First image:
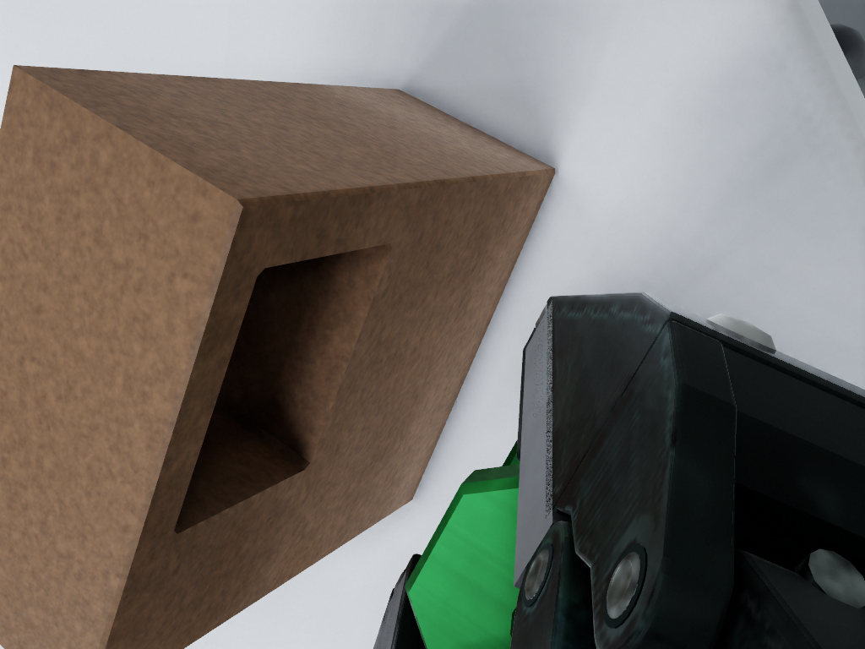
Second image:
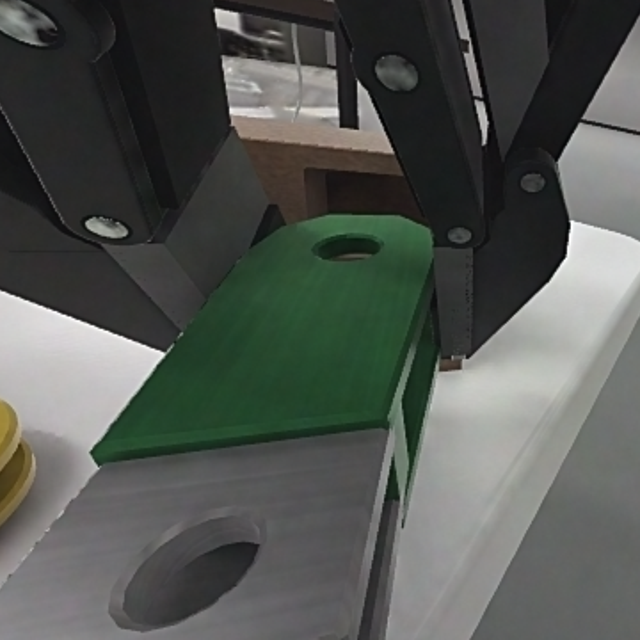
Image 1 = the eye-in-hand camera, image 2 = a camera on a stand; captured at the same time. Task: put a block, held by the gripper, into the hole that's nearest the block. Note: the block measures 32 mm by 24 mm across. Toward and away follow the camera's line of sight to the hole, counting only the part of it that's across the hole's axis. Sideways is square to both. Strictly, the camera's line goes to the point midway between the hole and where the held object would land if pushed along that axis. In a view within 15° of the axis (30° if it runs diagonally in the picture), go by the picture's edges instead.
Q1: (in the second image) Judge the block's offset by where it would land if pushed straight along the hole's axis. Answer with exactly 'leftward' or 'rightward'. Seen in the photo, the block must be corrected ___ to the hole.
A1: leftward
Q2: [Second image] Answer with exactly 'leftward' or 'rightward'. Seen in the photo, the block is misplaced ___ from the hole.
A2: rightward
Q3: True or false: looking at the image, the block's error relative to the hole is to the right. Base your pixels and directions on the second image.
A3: True
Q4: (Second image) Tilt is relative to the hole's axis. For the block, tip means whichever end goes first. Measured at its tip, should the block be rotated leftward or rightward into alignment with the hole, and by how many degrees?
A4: Leftward, 3°
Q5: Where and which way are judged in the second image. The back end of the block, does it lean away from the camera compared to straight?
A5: Yes
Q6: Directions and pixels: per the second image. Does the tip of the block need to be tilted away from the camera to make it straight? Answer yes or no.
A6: yes
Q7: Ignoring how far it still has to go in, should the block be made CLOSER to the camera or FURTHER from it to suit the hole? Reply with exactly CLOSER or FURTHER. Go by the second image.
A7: CLOSER
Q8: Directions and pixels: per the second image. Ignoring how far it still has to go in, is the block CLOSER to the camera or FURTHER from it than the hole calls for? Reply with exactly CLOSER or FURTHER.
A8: FURTHER
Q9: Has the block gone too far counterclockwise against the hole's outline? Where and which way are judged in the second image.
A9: Yes
